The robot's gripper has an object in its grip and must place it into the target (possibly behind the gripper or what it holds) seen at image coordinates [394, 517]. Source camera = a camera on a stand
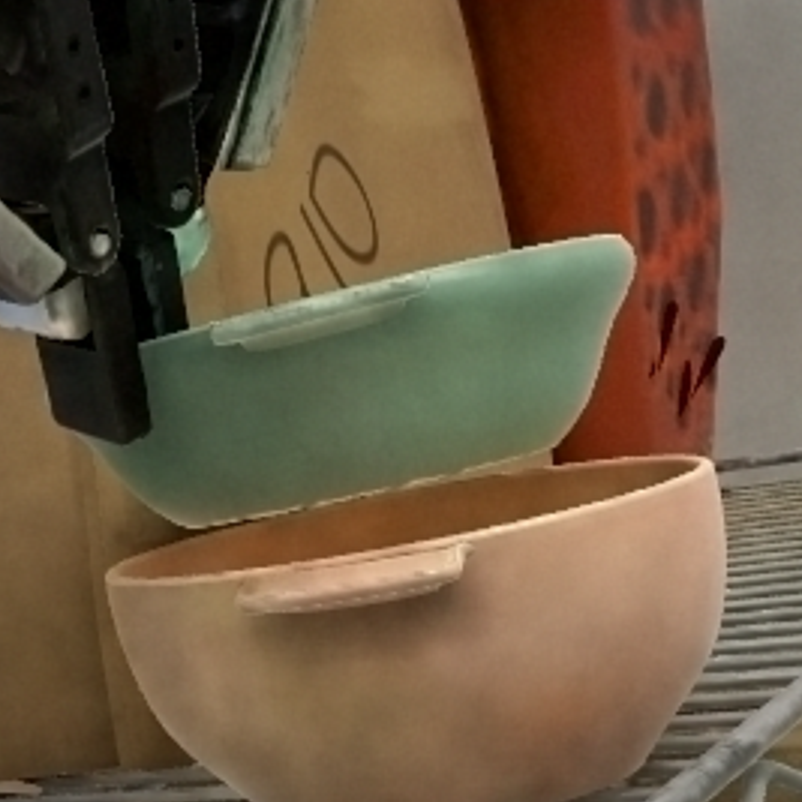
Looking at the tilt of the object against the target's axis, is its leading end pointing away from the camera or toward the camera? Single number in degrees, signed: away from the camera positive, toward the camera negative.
-3

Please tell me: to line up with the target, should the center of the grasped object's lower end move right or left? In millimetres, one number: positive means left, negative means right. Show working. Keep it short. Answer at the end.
Leading end at (368,487), target at (394,517)
Gap along the axis ≈ 6.0 mm
Pushed straight in, it lands at (373,515)
Its miss has a component of 19.7 px left
Scale that way ≈ 5.05 px/mm
Offset = 19.7 / 5.05 = 3.9 mm
=> -3.9

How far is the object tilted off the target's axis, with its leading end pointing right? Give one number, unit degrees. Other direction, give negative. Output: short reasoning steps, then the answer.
Leading end at (368,487)
30 mm back along its center line: (334,348)
If it were straight, that would be at (339,347)
The difference has a component of 5.3 px left
At about 4.97 px/mm, that's 5.3 / 4.97 = 1.1 mm
Its rear end leans asin(1.1 / 30) = 2° that way, so its leading end points right
=> +2
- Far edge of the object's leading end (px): (368,482)
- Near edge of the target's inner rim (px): (401,546)
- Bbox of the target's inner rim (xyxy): [115, 459, 699, 577]
